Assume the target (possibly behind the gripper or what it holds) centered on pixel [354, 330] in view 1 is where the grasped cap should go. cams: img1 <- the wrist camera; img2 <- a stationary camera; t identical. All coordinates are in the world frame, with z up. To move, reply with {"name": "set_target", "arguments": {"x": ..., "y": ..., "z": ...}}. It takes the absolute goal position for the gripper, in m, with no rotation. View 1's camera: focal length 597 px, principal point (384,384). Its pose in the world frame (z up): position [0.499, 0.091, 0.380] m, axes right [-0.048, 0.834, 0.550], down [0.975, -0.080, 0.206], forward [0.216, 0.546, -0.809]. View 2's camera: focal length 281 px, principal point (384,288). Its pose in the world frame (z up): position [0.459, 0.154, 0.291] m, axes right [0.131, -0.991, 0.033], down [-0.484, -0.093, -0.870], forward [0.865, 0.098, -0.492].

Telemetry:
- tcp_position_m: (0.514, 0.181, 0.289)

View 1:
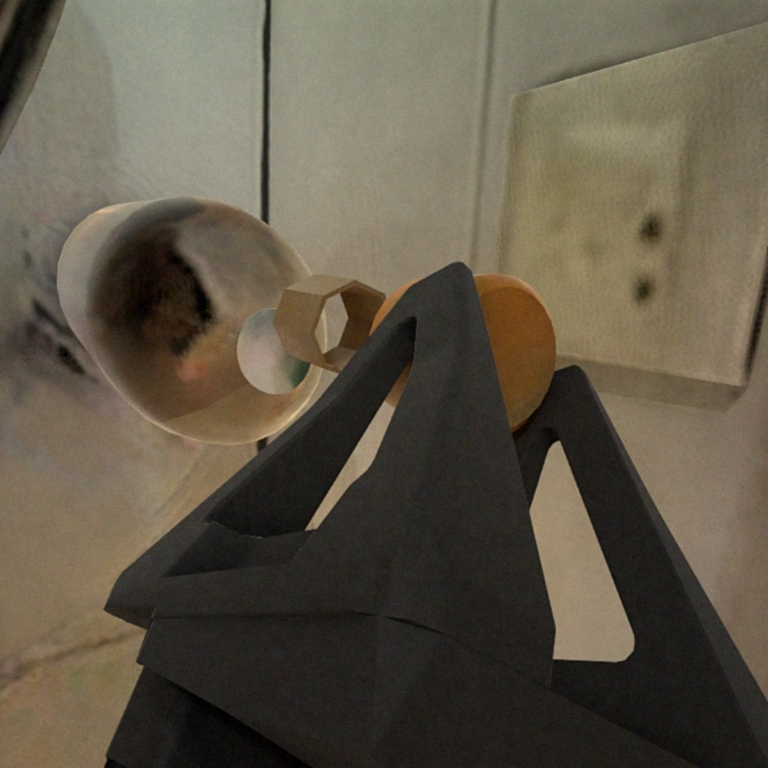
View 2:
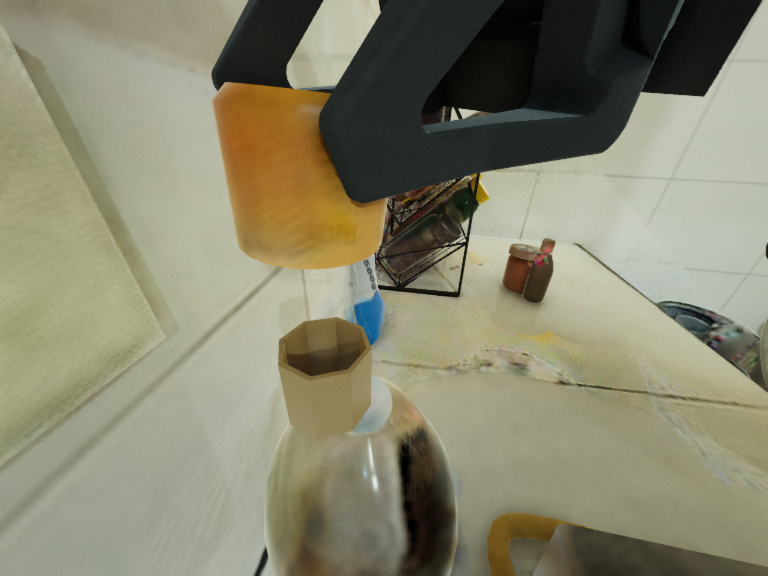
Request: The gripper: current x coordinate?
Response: 0.514 m
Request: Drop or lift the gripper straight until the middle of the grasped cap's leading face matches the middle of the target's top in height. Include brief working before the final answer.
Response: Now at (0.514, 0.181, 0.289)
Move by (0.000, 0.000, -0.034)
x: 0.514 + 0.000 = 0.514
y: 0.181 + 0.000 = 0.181
z: 0.289 - 0.034 = 0.255
Answer: {"name": "set_target", "arguments": {"x": 0.514, "y": 0.181, "z": 0.255}}
